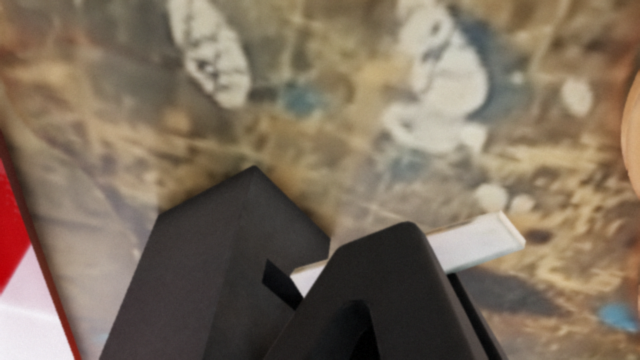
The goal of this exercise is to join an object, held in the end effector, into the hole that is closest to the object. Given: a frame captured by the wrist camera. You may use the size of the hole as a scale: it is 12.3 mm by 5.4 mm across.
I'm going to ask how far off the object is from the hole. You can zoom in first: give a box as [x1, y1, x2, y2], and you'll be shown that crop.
[140, 30, 470, 360]
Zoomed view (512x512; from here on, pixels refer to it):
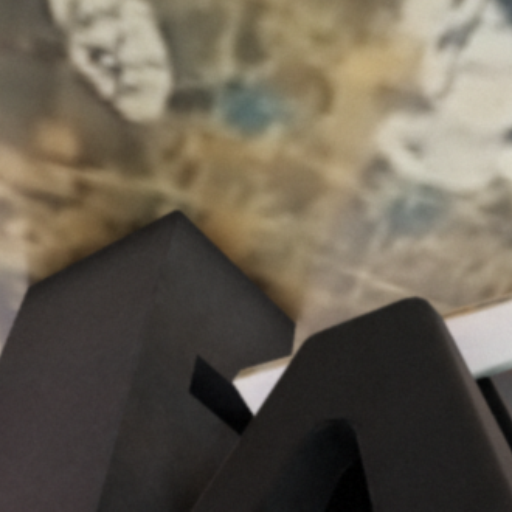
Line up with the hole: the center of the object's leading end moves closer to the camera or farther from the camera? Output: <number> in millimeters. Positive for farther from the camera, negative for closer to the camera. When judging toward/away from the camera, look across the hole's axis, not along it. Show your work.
Leading end at (257, 410), hole at (227, 402)
Gap along the axis ≈ 4.3 mm
Pushed straight in, it lands at (227, 421)
Its miss has a component of 6.8 px closer to the camera
Scale that way ≈ 5.17 px/mm
Offset = 6.8 / 5.17 = 1.3 mm
Answer: 1.3
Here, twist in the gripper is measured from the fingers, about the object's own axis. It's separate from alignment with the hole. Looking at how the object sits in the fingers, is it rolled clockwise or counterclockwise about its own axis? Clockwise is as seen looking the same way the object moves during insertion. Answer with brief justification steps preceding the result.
Across its leading end, its midline runs from (236, 375) to (278, 444)
Square in the fingers, that would run from (231, 387) to (282, 432)
So it's rolled about 23° clockwise
Answer: clockwise
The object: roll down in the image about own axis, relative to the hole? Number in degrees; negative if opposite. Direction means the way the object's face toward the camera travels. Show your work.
Across its leading end, its midline runs from (236, 375) to (278, 444)
Matched to the hole, that would run from (231, 387) to (282, 432)
So it's rolled about 23° up in the image
Answer: -23
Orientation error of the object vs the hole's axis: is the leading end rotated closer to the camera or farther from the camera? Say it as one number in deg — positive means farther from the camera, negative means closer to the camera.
1
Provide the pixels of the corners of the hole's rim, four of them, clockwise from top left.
(197, 353), (263, 412), (257, 450), (188, 392)
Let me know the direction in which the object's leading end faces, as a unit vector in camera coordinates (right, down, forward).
[-0.80, 0.34, 0.50]
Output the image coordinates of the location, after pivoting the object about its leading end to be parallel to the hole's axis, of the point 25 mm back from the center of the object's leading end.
(457, 336)
